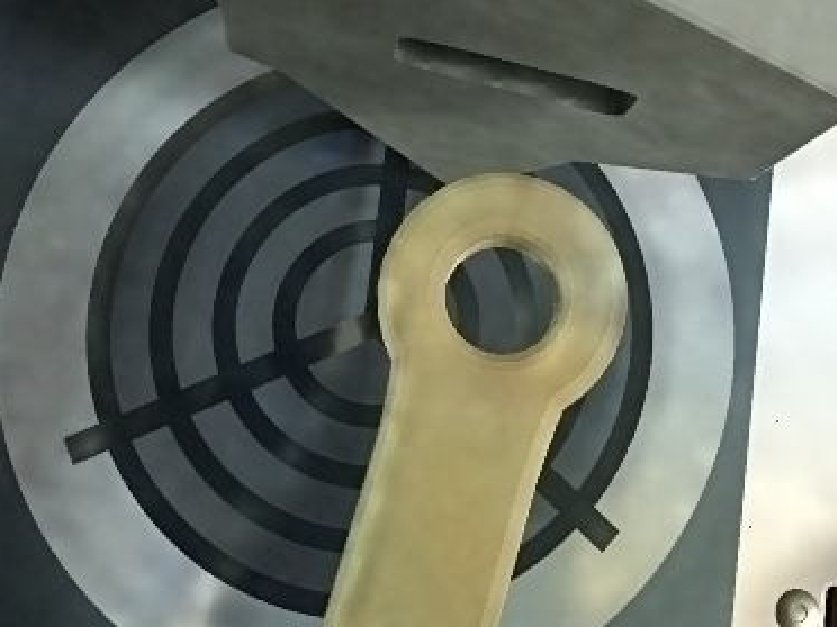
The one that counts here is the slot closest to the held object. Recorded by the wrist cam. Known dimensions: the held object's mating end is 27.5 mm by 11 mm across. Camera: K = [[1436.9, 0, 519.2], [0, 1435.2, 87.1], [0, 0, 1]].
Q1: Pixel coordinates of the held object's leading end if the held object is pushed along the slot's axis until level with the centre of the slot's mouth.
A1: [557, 87]

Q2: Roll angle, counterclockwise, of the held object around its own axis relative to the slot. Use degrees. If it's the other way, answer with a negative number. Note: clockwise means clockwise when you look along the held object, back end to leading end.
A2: 4

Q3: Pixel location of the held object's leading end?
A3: [535, 183]

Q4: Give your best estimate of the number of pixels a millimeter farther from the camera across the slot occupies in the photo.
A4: 2.4

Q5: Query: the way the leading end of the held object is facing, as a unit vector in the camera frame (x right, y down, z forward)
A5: [0.28, -0.93, 0.26]

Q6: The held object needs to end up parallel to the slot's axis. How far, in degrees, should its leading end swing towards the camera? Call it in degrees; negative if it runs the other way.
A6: -1

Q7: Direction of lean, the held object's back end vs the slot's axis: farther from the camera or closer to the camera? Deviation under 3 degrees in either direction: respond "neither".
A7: neither

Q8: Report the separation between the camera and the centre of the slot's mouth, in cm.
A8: 16.8 cm

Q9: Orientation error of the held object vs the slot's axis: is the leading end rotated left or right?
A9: right

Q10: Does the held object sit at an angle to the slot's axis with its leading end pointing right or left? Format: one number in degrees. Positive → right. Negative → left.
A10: 4

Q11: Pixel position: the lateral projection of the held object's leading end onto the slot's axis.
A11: [492, 172]

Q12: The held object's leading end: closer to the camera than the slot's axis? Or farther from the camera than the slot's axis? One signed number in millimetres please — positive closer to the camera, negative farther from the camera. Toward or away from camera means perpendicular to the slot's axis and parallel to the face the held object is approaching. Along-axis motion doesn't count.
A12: -0.1

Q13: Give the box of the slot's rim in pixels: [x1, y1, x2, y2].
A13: [393, 33, 642, 118]

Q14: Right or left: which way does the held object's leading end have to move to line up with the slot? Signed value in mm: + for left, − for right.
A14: 5.1

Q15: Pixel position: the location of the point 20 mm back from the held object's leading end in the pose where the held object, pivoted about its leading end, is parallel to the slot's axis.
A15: [497, 355]

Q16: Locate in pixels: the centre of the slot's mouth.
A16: [514, 77]

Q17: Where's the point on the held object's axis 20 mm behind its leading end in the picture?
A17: [486, 352]
